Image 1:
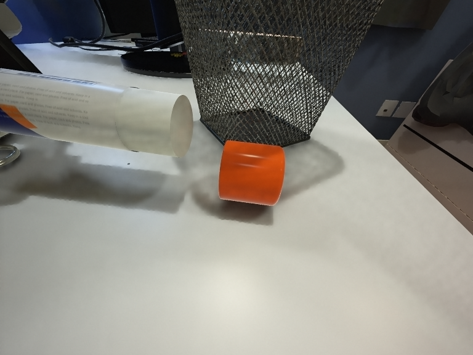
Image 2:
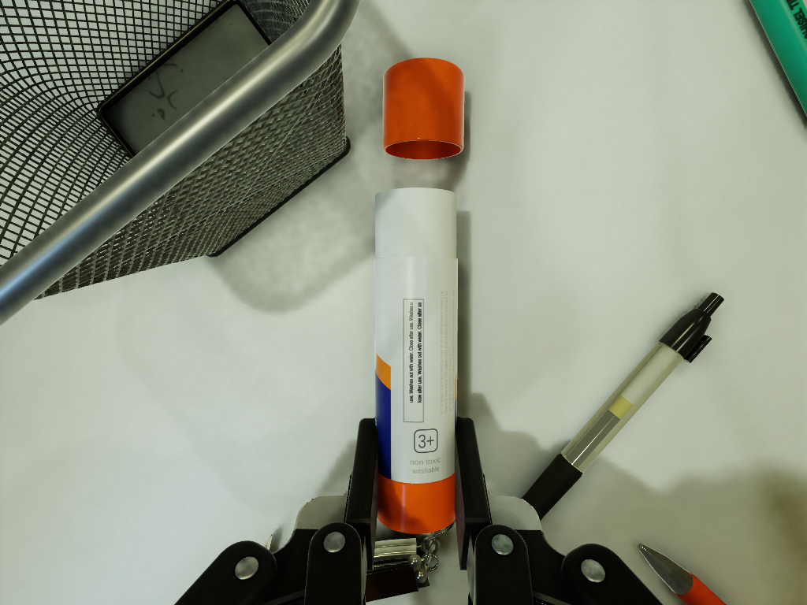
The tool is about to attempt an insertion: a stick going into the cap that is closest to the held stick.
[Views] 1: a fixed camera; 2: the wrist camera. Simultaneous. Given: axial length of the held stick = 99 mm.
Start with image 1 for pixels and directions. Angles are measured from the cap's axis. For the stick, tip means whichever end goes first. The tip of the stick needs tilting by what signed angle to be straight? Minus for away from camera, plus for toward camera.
+1.7°

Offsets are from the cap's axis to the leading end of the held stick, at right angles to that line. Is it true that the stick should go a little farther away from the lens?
Yes

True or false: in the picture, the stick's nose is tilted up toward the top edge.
False

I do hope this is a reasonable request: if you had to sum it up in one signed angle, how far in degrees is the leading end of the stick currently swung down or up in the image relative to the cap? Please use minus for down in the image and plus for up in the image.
-1.7°

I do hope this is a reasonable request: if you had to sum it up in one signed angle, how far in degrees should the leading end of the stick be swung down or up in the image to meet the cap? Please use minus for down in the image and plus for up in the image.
+1.7°

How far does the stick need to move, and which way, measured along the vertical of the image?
16.1 mm toward the bottom

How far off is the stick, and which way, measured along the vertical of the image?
16.1 mm toward the top
